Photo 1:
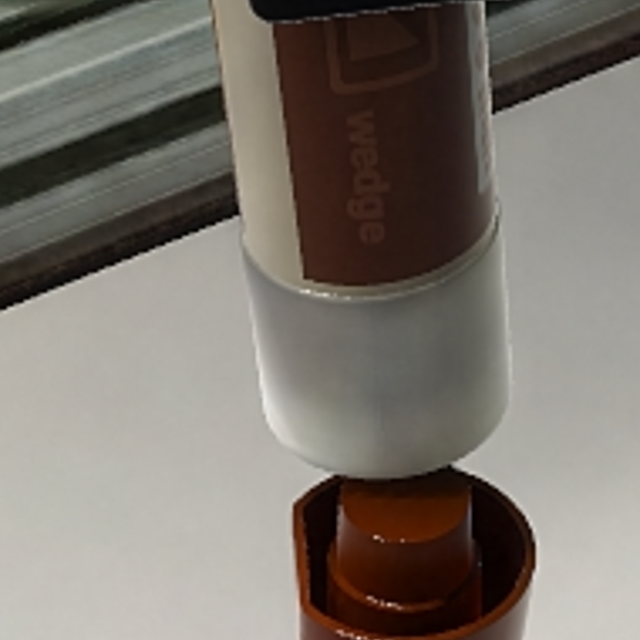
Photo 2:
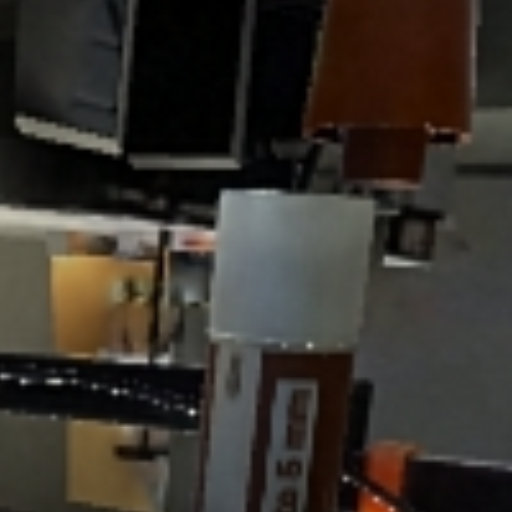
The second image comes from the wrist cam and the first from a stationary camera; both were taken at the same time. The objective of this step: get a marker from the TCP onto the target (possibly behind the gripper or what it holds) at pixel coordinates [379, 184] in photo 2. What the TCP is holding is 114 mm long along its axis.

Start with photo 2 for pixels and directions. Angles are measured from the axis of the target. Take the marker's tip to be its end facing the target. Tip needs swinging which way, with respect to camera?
Away from the camera.

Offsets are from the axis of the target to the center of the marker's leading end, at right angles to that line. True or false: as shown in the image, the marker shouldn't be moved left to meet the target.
True
